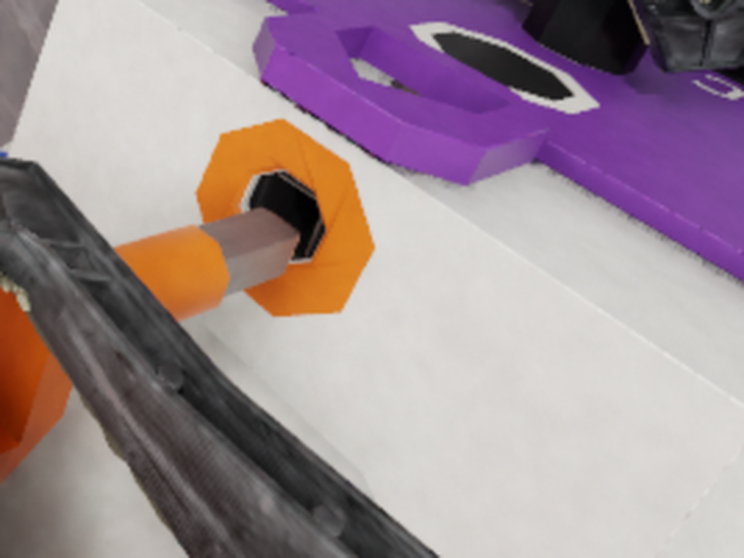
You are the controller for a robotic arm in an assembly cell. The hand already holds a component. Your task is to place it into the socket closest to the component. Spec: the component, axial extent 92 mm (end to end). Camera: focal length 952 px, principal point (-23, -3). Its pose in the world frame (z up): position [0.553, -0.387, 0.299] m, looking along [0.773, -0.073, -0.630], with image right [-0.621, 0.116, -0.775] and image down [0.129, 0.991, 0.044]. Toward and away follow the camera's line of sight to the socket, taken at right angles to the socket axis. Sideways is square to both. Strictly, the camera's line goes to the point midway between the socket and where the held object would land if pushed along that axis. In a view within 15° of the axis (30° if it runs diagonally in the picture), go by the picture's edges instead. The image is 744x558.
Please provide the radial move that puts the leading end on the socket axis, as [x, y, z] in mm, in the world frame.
[3.4, -2.0, 0.0]
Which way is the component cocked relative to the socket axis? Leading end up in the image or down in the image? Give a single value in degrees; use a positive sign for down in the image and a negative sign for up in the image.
0
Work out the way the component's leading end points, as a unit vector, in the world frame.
[-0.02, 0.00, -1.00]
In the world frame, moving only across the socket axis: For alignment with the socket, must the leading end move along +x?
Yes
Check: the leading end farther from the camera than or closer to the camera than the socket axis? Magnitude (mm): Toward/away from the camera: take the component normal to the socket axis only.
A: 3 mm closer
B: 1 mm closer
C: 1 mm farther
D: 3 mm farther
A
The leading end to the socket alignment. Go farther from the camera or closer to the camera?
Farther
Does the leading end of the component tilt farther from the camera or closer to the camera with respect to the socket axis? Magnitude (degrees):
Closer, 1°
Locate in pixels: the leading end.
(282, 237)
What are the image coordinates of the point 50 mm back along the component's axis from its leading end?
(57, 313)
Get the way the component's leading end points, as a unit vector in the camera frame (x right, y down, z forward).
[0.79, -0.05, 0.62]
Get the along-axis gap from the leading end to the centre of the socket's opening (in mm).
4 mm
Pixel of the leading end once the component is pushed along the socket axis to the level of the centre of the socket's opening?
(297, 231)
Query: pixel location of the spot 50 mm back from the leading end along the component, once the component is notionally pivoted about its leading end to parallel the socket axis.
(61, 315)
